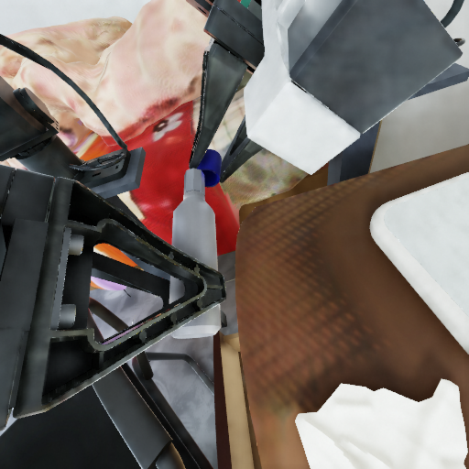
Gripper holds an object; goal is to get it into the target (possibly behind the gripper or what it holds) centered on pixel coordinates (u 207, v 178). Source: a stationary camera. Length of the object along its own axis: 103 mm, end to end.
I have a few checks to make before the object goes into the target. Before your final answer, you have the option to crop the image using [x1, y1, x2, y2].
[130, 130, 250, 250]
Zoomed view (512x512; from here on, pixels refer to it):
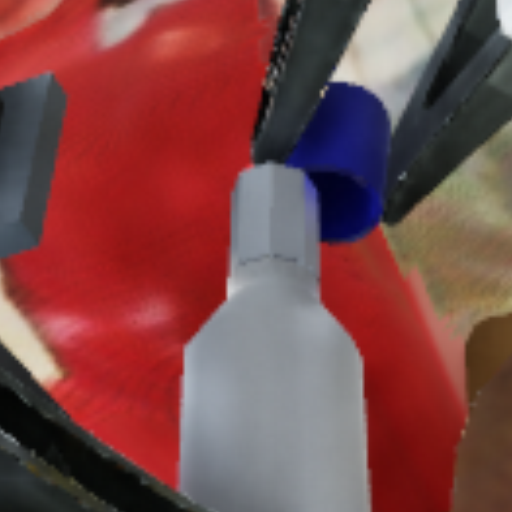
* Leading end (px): [274, 193]
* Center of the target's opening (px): [329, 206]
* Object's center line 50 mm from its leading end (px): [276, 466]
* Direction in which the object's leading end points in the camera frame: [-0.08, -0.88, 0.47]
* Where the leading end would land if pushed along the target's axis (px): [278, 176]
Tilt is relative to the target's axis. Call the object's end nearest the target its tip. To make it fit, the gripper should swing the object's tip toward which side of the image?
Right
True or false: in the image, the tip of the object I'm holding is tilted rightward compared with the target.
False
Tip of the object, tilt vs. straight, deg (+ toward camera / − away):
4°
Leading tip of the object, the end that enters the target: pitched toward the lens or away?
Toward the lens
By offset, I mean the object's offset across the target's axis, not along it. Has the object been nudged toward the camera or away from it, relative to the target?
Toward it
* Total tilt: 9°
